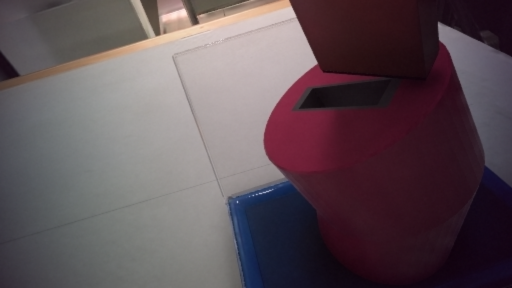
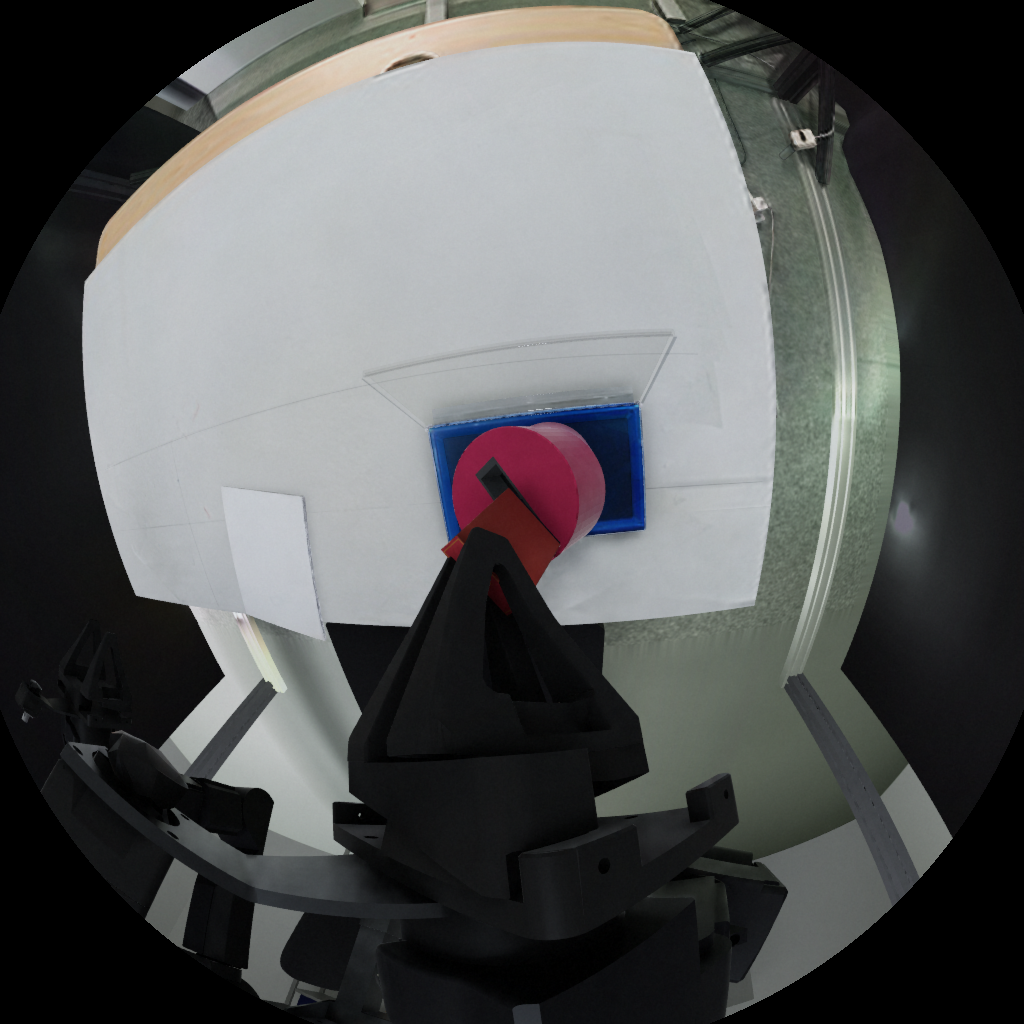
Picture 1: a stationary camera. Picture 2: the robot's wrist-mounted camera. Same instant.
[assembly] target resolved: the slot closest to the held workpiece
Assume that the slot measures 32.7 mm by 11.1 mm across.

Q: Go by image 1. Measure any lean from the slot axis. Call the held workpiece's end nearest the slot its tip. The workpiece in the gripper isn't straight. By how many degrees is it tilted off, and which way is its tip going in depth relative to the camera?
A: 13°, tip away from the camera
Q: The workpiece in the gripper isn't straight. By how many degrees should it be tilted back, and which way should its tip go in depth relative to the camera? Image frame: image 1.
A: 13°, tip toward the camera
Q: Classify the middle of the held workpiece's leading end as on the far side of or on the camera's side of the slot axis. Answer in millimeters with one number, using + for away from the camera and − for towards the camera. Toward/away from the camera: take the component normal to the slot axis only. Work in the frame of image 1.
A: -5.4
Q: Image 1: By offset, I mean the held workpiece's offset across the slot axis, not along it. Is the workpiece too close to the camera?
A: Yes.
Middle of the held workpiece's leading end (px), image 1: [375, 64]
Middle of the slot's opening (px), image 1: [340, 95]
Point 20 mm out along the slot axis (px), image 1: [310, 49]
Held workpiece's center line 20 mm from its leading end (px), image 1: [359, 7]
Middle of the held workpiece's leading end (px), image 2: [528, 521]
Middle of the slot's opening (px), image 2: [509, 500]
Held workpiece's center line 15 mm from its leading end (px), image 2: [514, 538]
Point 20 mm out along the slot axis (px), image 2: [484, 507]
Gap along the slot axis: 6.7 mm
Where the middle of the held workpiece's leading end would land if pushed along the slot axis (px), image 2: [535, 518]
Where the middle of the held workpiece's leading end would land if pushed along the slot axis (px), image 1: [383, 80]
